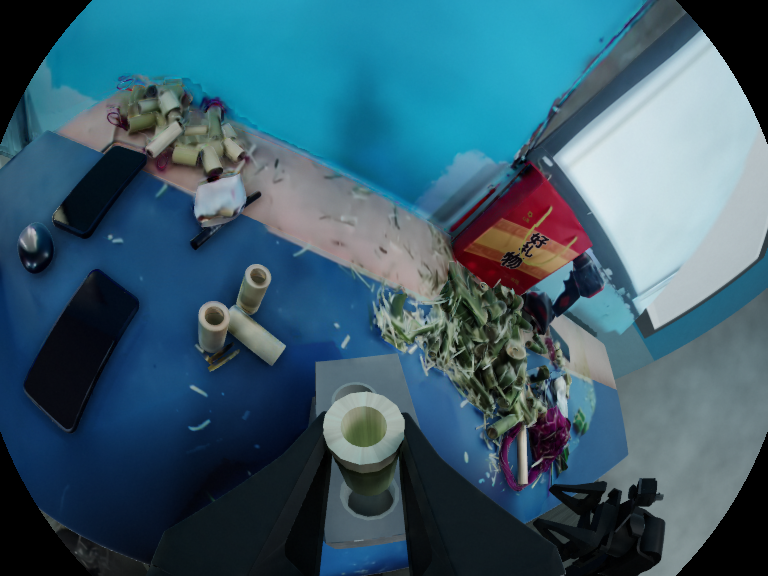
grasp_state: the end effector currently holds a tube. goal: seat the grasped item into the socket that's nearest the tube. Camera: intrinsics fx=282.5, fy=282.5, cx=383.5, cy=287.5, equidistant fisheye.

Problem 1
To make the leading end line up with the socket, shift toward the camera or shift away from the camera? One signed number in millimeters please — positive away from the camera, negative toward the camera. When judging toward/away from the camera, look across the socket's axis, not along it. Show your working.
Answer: Leading end at (368, 473), socket at (369, 493)
Gap along the axis ≈ 34.3 mm
Pushed straight in, it lands at (370, 490)
Its miss has a component of 2.9 px away from the camera
Scale that way ≈ 1.45 px/mm
Offset = 2.9 / 1.45 = 2.0 mm
=> -2.0

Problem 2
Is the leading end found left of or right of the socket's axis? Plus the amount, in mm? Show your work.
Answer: Leading end at (368, 473), socket at (369, 493)
Gap along the axis ≈ 34.3 mm
Pushed straight in, it lands at (370, 490)
Its miss has a component of 1.1 px right
Scale that way ≈ 1.64 px/mm
Offset = 1.1 / 1.64 = 0.7 mm
=> 0.7 mm right

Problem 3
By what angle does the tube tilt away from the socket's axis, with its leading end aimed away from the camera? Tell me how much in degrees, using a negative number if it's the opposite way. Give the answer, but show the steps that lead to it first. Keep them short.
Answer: Leading end at (368, 473)
50 mm back along its center line: (364, 440)
If it were straight, that would be at (364, 430)
The difference has a component of 10.5 px toward the camera
At about 2.31 px/mm, that's 10.5 / 2.31 = 4.5 mm
Its rear end leans asin(4.5 / 50) = 5° that way, so its leading end points away from the camera
=> 5
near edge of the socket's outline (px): (372, 516)
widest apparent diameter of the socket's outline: 52 px
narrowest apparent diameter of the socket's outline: 45 px
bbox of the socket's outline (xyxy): [343, 470, 395, 516]
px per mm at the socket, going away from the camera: 1.5
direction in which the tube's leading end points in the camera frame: [-0.02, 0.79, 0.62]
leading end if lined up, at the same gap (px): (367, 476)
